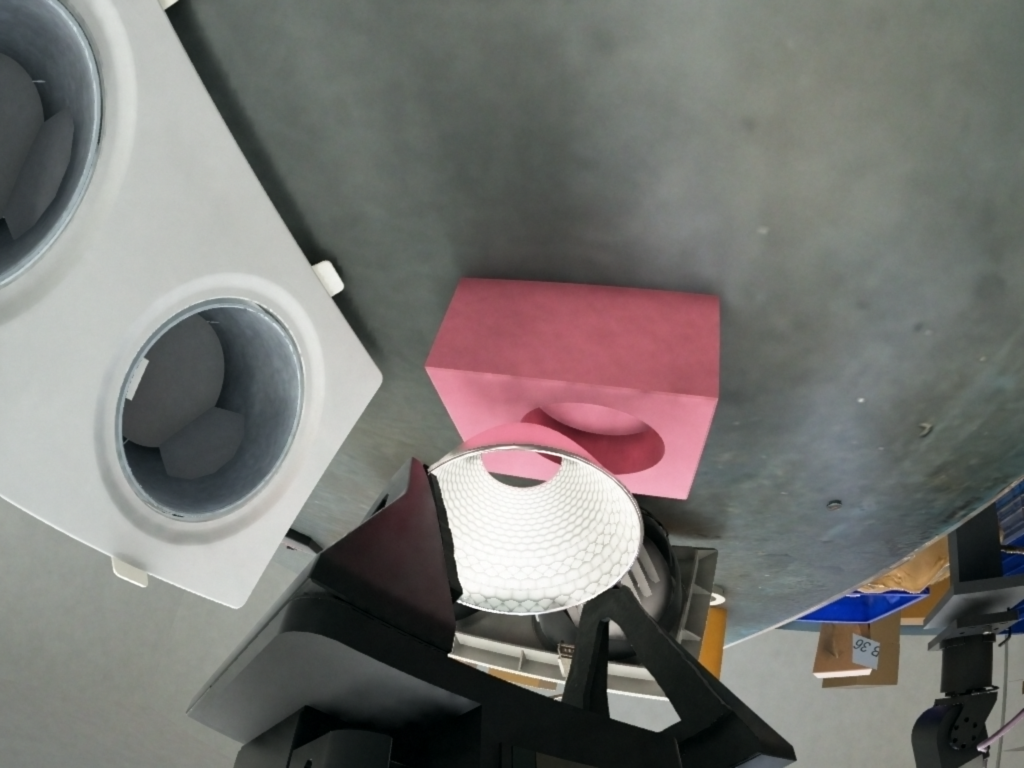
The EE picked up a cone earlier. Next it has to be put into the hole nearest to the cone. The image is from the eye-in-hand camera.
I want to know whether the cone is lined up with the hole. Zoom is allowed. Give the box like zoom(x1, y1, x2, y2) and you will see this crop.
zoom(280, 230, 710, 660)
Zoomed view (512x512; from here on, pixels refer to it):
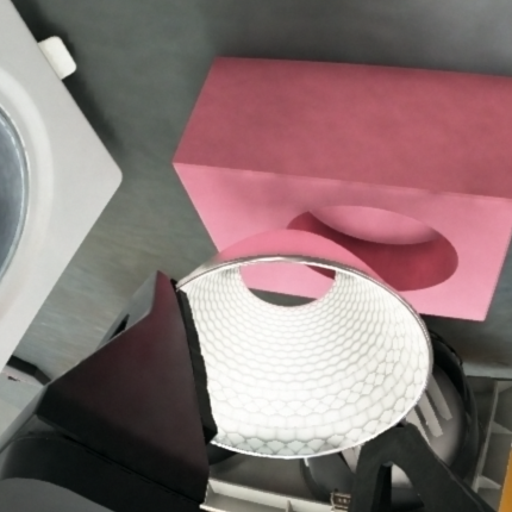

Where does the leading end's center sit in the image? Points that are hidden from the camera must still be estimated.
(288, 271)

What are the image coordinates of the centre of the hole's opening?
(370, 253)

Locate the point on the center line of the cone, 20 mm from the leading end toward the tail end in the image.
(286, 317)

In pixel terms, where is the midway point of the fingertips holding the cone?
(280, 371)

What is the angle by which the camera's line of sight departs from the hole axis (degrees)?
63

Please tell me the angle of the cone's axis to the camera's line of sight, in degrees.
39

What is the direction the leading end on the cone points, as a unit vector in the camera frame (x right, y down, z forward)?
[0.04, -0.51, 0.86]

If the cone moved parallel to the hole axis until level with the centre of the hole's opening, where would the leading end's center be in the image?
(297, 235)

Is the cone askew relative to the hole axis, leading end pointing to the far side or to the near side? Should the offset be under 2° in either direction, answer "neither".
far side

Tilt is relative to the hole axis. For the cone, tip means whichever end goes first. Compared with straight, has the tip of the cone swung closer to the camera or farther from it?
farther

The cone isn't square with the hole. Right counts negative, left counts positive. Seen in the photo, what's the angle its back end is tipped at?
-10°

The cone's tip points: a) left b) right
a

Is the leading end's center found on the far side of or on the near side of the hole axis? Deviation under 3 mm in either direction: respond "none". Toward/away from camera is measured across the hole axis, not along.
none

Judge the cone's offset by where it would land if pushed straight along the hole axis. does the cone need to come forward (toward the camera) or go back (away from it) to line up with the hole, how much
back, 1.5 mm

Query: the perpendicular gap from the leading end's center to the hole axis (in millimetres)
22.9
